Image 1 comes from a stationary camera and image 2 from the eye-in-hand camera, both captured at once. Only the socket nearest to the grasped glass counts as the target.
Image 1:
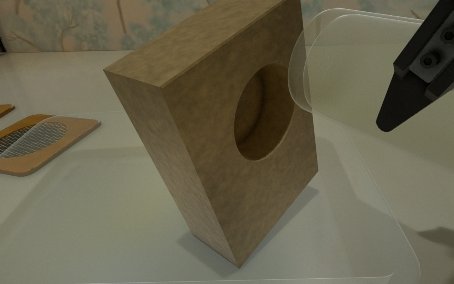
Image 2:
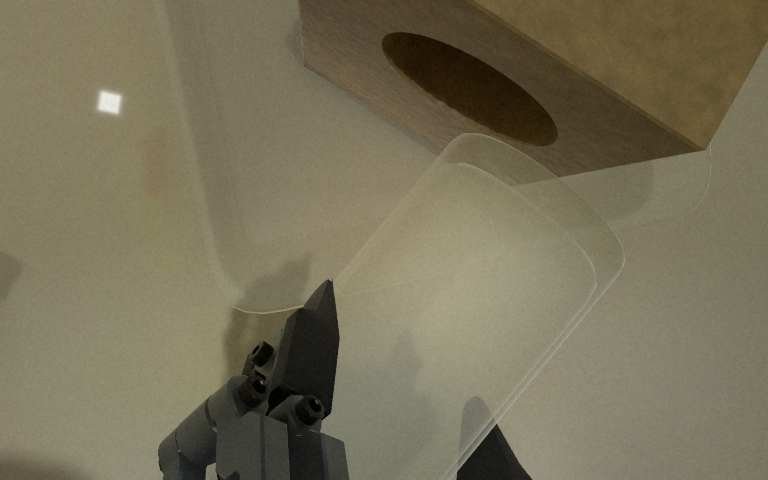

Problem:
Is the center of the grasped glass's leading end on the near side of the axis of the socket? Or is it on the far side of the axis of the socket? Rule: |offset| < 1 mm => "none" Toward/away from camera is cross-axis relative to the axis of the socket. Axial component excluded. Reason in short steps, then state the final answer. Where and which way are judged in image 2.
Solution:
Image 2: leading end at [541, 195], socket at [467, 93]
Image 1: leading end at [320, 60], socket at [267, 114]
Let g be the gap along the axis, d the offset away from image 2's camera, and s the offset to the right in image 2
s ≈ 36.3 mm
In image 2 it looks 14.8 mm out along the axis: 0.96 g + 0.29 d - 0.03 s = 14.8
In image 1 it looks -40.5 mm across the axis (down is positive): 0.57 d - 0.82 s = -40.5
Solving: g = 22.2 mm, d = -18.8 mm
Final answer: Near side
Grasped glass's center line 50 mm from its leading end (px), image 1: [397, 83]
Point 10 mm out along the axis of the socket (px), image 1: [280, 117]
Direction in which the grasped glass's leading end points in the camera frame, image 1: [-0.61, -0.40, 0.69]
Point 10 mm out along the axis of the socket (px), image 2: [452, 119]
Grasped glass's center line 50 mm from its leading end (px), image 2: [434, 324]
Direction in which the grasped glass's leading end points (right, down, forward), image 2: [0.64, -0.77, 0.03]
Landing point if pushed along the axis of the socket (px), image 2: [577, 132]
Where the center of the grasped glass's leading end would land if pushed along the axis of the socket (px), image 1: [290, 56]

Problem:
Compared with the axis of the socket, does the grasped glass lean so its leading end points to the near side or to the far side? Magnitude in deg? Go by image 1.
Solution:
Far side, 7°

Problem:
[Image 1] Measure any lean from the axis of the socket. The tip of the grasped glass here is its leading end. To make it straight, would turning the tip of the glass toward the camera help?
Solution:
Yes
